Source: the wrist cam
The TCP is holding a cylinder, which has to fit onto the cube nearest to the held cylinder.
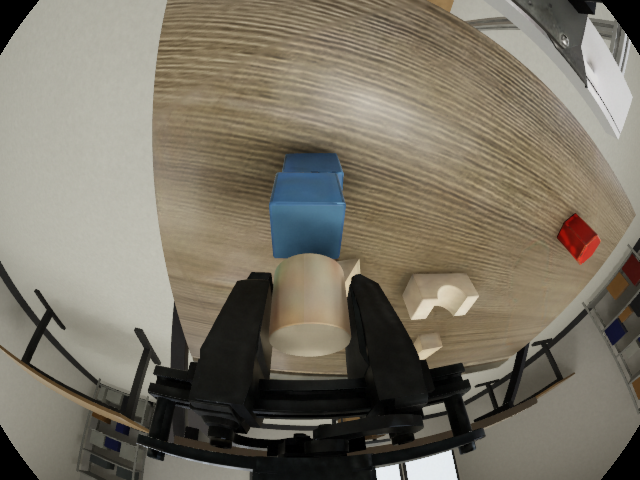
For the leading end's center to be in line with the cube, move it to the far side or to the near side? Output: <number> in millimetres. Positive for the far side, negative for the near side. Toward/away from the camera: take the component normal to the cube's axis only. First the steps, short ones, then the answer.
Leading end at (309, 276), cube at (306, 233)
Gap along the axis ≈ 9.0 mm
Pushed straight on, it lands at (308, 261)
Its miss has a component of 28.1 px to the far side
Scale that way ≈ 1.81 px/mm
Offset = 28.1 / 1.81 = 15.5 mm
Final answer: -15.5
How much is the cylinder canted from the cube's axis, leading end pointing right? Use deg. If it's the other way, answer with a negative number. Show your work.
Leading end at (309, 276)
20 mm back along its center line: (309, 318)
If it were straight, that would be at (310, 316)
The difference has a component of 0.9 px left
At about 2.75 px/mm, that's 0.9 / 2.75 = 0.3 mm
Its back end leans asin(0.3 / 20) = 1° that way, so its leading end points right
Final answer: 1
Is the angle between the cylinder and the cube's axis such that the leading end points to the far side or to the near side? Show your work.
If it were straight, the cylinder would be seen about 47° from end-on
It's seen about 51° from end-on
Its back end leans 51 - 47 = 4° to the far side, so its leading end points to the near side
Final answer: Near side
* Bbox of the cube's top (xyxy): [268, 202, 347, 260]
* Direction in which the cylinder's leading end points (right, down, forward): [-0.04, -0.69, 0.73]
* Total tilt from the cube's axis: 5°
